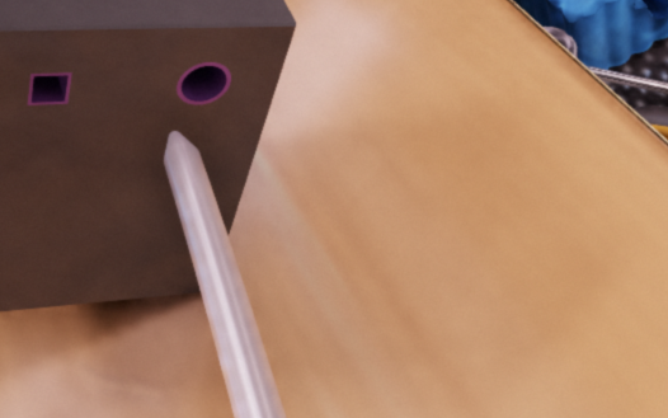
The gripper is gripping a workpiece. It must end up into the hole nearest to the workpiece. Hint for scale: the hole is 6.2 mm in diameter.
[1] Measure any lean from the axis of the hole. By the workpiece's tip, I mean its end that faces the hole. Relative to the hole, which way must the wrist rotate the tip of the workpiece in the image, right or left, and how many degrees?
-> Left, 2 degrees

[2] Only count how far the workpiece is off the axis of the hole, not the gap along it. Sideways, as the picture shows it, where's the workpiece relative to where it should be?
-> Too far left

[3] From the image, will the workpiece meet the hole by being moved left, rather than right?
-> No

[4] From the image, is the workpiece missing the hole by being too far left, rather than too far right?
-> Yes

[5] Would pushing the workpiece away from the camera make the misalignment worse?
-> No

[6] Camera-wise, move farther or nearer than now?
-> Farther

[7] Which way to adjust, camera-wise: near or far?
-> Far.

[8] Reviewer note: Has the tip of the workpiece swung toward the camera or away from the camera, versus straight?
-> The tip has swung 8° away from the camera.
